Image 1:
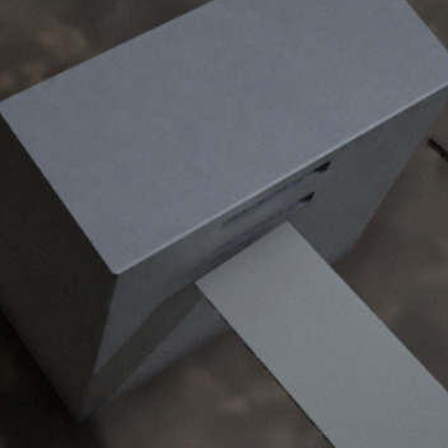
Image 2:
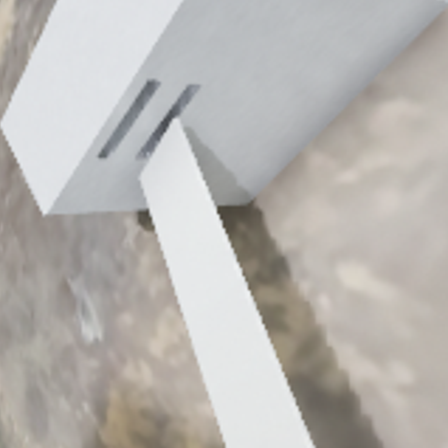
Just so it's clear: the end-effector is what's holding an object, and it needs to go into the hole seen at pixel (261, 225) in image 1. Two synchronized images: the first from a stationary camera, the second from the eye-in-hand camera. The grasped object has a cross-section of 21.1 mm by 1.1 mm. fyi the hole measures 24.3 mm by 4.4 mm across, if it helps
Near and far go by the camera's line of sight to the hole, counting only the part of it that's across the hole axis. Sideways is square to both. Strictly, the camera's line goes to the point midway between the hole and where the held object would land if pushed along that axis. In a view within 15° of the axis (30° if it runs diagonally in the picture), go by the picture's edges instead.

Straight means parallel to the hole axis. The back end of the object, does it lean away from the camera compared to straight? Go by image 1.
No
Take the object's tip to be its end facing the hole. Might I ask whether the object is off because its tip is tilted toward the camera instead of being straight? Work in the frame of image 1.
No
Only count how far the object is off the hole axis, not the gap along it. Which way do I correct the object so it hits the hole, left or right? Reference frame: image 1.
right
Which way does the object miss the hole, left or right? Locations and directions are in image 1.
left
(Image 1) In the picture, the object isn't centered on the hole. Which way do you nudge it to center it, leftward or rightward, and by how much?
Rightward, 6.0 mm
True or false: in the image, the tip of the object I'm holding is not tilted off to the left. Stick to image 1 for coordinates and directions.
False
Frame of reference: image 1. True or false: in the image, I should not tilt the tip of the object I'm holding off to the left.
True
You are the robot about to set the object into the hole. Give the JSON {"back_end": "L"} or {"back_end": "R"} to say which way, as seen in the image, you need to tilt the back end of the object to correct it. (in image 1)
{"back_end": "L"}
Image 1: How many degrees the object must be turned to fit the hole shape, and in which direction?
8.5° clockwise
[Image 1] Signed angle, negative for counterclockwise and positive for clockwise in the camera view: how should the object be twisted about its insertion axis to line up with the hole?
8.5°
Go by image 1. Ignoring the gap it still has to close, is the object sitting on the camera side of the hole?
Yes
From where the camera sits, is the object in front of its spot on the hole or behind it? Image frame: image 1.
in front
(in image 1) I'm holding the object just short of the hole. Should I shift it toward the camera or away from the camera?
I should shift it away from the camera.
